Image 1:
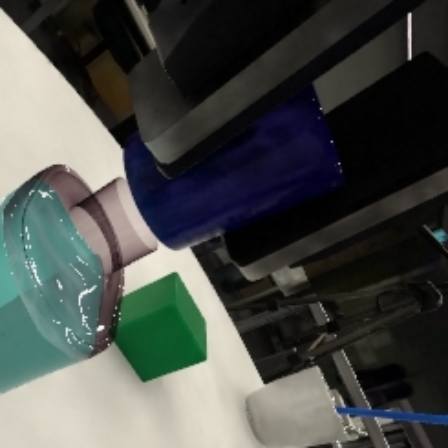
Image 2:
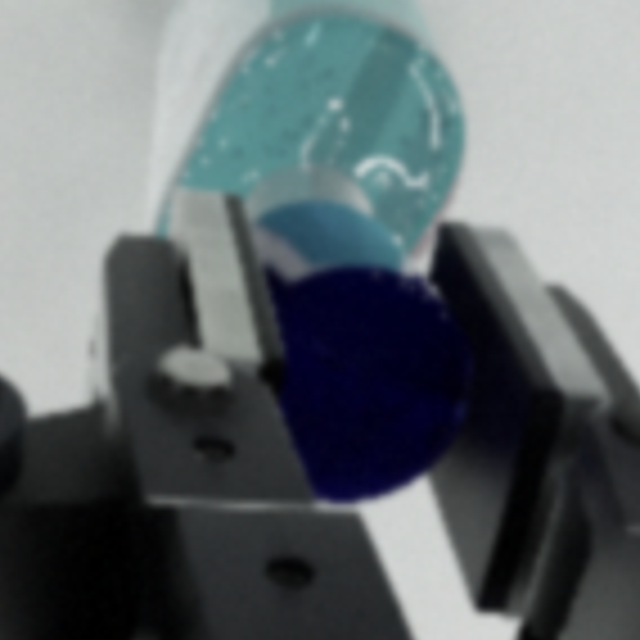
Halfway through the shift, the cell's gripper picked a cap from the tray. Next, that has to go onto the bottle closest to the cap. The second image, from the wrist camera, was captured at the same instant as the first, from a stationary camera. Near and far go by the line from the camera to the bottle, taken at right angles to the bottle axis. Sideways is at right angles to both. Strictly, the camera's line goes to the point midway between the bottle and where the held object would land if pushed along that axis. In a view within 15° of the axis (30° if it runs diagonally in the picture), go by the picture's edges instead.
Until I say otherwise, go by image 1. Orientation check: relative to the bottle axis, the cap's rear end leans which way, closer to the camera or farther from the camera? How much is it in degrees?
closer, 9°
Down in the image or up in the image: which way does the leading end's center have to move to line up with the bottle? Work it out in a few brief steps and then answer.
Leading end at (157,194), bottle at (92,240)
Gap along the axis ≈ 14.8 mm
Pushed straight on, it lands at (91,233)
Its miss has a component of 7.1 px up in the image
Scale that way ≈ 5.13 px/mm
Offset = 7.1 / 5.13 = 1.4 mm
Answer: down
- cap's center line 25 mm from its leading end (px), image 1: (307,115)
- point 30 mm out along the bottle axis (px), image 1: (243,153)
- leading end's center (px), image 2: (311,301)
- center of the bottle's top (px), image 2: (304,228)
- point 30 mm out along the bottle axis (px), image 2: (319,352)
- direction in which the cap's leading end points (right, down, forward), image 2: [0.07, -0.20, 0.98]
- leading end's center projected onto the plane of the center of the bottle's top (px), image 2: (304,244)
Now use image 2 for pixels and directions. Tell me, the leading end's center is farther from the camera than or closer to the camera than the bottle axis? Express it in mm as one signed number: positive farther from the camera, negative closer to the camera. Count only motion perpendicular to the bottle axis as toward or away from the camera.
+1.9
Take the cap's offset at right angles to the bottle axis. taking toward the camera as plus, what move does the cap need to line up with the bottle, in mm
+1.9 mm
